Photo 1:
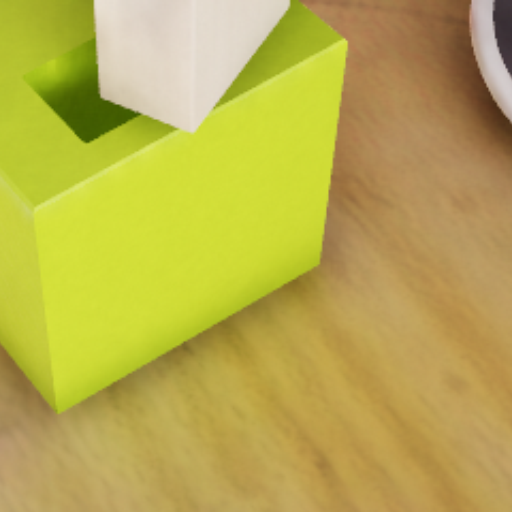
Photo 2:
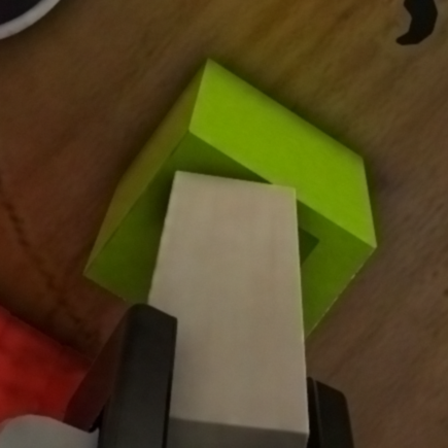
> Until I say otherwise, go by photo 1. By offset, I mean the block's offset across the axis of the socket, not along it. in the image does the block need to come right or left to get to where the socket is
left

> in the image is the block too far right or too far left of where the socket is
too far right

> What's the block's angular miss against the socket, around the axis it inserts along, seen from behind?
24.4 degrees counterclockwise

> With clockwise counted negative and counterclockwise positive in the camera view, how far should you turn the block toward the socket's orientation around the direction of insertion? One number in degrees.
-24.4°

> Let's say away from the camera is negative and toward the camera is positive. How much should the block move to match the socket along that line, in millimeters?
+1.1 mm

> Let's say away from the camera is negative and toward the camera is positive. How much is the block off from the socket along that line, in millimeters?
-1.1 mm

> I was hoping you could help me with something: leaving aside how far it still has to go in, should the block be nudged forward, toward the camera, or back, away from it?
forward
